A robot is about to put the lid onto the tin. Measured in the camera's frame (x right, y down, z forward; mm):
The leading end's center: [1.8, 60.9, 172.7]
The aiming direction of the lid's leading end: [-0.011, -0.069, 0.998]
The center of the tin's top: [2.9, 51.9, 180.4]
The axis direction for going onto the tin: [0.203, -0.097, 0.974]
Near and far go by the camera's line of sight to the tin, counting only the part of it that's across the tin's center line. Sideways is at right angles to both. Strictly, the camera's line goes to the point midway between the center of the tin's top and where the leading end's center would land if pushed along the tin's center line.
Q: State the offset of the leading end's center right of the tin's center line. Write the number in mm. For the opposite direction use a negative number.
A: +3.8
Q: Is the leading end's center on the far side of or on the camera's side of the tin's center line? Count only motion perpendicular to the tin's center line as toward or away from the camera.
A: far side
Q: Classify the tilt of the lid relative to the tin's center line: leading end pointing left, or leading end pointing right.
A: left
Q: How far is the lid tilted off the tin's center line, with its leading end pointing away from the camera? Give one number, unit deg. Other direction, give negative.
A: +7
